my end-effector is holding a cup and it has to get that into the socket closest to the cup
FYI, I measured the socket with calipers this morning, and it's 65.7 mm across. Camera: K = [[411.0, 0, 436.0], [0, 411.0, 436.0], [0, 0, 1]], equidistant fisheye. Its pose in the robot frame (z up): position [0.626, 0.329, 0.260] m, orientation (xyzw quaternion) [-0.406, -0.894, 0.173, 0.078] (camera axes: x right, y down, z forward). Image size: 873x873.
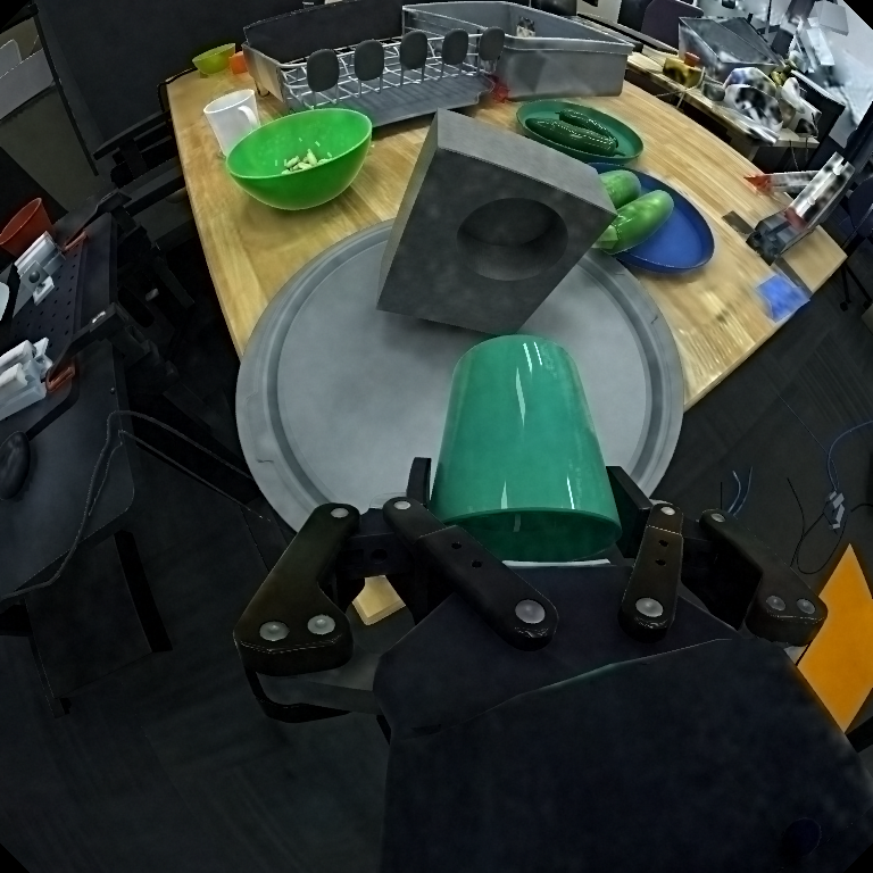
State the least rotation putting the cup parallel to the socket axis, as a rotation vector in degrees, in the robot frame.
[-5, 6, 4]
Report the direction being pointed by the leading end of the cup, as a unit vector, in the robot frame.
[-0.79, -0.60, -0.13]
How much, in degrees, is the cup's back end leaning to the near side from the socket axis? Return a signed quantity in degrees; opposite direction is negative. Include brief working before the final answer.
If it were straight, the cup would be seen about 60° from end-on
It's seen about 51° from end-on
Its back end leans 60 - 51 = 9° to the near side, so its leading end points to the far side
Answer: 9
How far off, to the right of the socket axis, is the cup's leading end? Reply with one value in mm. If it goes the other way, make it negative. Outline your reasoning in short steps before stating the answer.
Leading end at (516, 372), socket at (512, 242)
Gap along the axis ≈ 86.8 mm
Pushed straight in, it lands at (501, 247)
Its miss has a component of 12.2 px left
Scale that way ≈ 1.7 px/mm
Offset = 12.2 / 1.7 = 7.2 mm
Answer: -7.2
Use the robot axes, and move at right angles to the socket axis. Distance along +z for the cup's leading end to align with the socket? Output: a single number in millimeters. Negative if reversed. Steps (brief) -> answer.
Move right ≈ 7.2 mm, along [-0.64, 0.73, 0.24]
Move to the far side ≈ -2.9 mm, along [-0.16, 0.18, -0.97]
z: 7.2 × 0.24 + -2.9 × -0.97 = 4.5 mm
Answer: 4.5
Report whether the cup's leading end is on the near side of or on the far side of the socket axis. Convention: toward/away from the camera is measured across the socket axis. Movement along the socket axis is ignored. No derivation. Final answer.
Far side
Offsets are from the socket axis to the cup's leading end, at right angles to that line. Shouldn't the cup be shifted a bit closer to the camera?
Yes
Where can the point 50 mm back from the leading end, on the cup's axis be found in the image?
(520, 469)
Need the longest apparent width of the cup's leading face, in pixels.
116 px
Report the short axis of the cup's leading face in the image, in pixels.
73 px
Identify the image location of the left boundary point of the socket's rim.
(457, 250)
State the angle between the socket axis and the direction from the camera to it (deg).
42°
